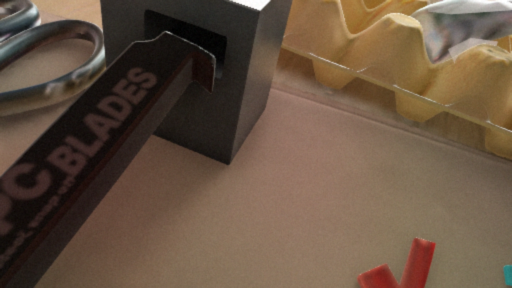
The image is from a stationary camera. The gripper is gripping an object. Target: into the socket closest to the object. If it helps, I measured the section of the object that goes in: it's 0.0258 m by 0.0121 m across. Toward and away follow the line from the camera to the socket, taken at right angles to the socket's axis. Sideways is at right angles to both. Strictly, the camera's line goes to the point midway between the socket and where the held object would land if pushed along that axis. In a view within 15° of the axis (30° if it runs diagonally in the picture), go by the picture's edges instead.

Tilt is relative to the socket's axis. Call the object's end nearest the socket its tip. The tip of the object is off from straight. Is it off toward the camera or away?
toward
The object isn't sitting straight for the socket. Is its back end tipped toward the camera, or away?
Away
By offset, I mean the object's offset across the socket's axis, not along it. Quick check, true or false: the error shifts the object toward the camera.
True
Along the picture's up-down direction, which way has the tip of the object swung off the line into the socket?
Upward
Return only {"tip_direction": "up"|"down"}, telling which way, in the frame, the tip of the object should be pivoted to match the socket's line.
{"tip_direction": "down"}
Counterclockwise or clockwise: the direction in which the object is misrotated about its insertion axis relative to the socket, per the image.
clockwise
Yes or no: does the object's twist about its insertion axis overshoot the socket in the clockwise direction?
Yes
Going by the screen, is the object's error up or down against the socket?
The error is down on the screen.
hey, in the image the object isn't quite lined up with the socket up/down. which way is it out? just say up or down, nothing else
down
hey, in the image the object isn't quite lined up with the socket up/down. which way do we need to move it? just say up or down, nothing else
up
